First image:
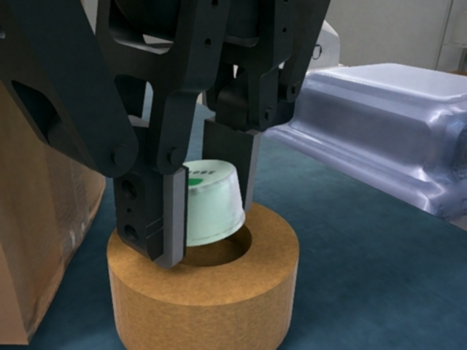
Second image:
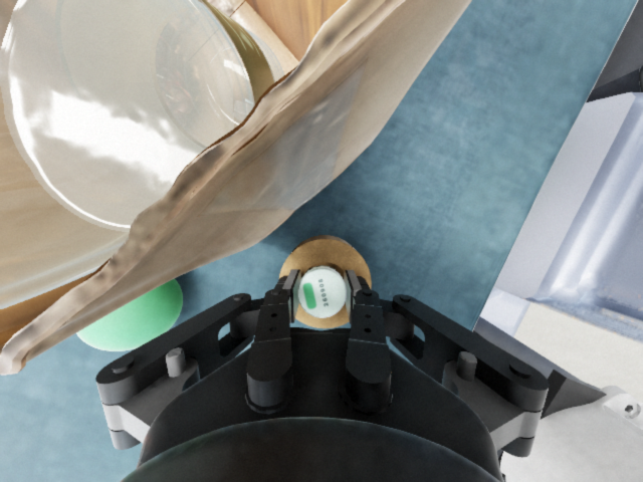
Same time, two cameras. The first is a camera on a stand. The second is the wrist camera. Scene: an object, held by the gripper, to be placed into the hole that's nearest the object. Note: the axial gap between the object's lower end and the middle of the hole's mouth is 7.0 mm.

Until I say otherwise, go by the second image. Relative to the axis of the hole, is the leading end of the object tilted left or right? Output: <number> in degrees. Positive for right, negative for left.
1

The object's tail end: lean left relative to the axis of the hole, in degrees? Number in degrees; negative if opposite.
1

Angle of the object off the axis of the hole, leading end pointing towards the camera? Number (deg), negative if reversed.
-11
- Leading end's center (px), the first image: (200, 223)
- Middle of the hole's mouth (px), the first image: (204, 236)
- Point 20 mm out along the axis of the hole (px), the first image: (204, 190)
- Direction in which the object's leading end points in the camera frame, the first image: [0.14, 0.93, 0.33]
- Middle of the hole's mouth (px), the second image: (325, 285)
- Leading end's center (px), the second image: (322, 288)
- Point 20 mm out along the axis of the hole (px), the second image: (325, 295)
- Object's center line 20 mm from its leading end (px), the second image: (321, 293)
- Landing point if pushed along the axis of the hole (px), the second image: (322, 285)
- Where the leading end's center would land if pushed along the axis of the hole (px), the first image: (200, 239)

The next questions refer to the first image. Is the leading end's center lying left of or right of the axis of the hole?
Left

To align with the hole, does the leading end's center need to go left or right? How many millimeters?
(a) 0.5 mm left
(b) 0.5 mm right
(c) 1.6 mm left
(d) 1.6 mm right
d
